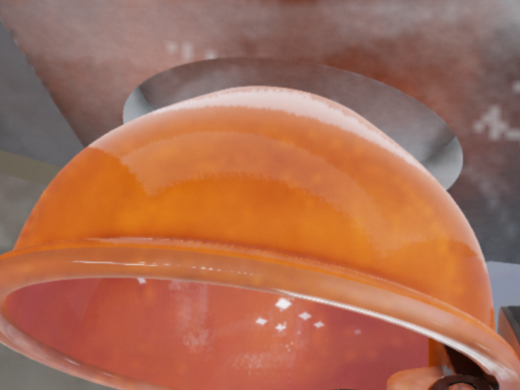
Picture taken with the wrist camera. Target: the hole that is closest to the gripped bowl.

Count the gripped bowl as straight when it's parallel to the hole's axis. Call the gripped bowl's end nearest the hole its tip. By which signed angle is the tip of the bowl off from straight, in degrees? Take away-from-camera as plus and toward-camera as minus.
+4.0°

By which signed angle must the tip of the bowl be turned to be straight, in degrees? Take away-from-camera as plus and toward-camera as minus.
-4.0°

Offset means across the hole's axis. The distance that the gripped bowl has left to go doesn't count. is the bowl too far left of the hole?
yes

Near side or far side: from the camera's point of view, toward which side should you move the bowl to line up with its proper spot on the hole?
Far side
